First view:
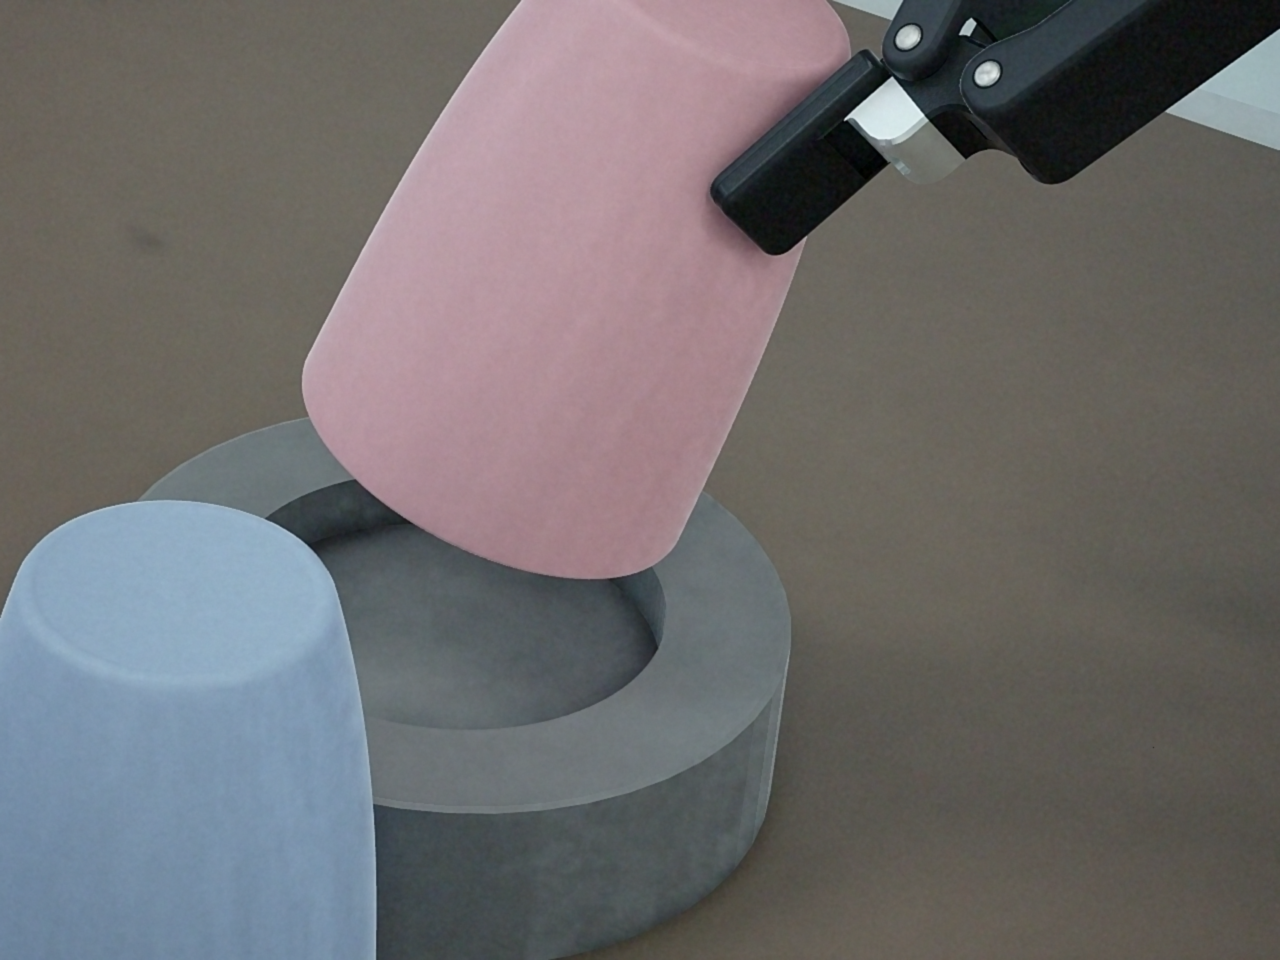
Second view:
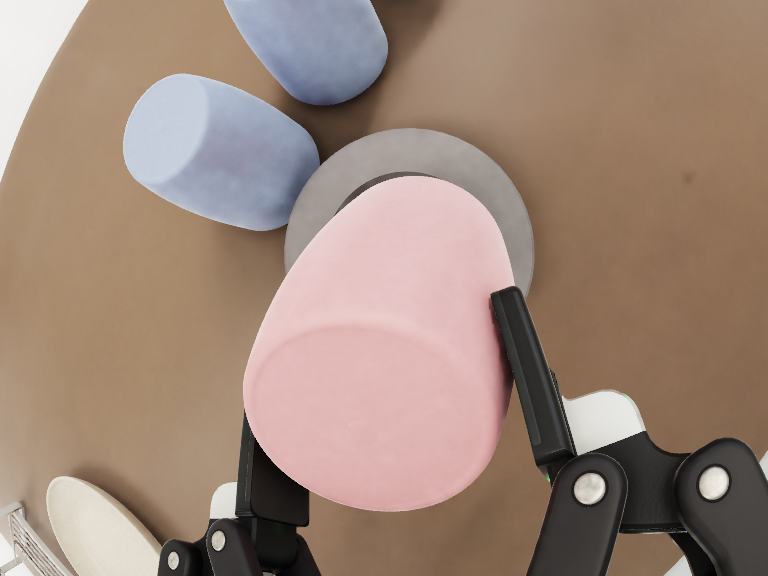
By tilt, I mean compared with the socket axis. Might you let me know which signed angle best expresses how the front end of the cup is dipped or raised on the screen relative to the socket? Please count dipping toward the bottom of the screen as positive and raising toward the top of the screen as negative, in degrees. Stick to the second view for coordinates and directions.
-18°
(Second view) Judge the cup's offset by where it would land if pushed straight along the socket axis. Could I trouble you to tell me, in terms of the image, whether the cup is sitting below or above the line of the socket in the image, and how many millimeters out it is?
Below, 7 mm
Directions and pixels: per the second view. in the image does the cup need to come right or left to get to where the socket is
left
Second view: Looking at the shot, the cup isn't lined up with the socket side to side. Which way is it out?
Right
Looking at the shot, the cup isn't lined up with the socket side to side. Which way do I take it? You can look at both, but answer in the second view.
Left
